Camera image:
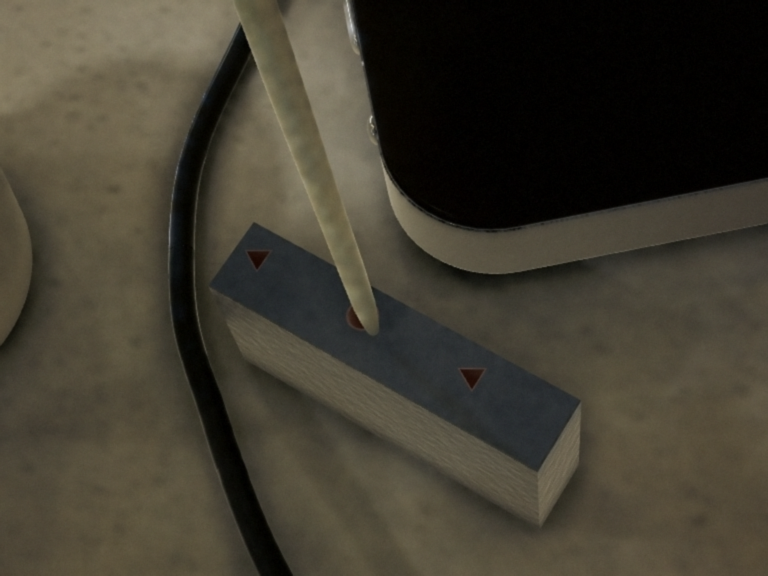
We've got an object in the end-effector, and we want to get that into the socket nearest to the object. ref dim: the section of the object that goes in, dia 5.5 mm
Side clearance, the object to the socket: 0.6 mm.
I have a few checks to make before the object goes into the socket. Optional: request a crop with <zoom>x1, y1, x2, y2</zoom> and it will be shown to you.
<zoom>320, 270, 440, 390</zoom>
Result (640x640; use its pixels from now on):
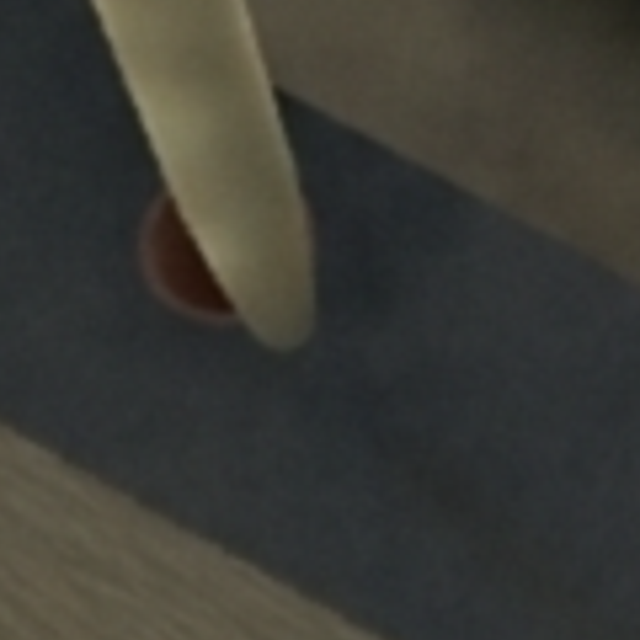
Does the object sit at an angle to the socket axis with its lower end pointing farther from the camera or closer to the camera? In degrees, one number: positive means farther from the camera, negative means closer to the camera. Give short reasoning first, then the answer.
If it were straight, the object would be seen about 23° from end-on
It's seen about 24° from end-on
Its top leans 24 - 23 = 1° farther from the camera, so its lower end points closer to the camera
So: -1
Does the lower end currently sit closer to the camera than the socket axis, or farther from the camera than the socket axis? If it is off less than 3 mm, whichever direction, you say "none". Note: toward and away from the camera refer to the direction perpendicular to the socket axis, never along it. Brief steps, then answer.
Lower end at (286, 328), socket at (226, 241)
Gap along the axis ≈ 3.0 mm
Pushed straight in, it lands at (293, 354)
Its miss has a component of 126.6 px closer to the camera
Scale that way ≈ 20.71 px/mm
Offset = 126.6 / 20.71 = 6.1 mm
So: closer
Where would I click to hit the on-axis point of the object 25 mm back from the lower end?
(204, 94)
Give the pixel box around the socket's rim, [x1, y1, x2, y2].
[150, 171, 303, 312]
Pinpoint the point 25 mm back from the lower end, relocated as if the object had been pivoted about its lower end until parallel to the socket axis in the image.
(222, 98)
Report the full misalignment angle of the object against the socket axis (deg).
2°
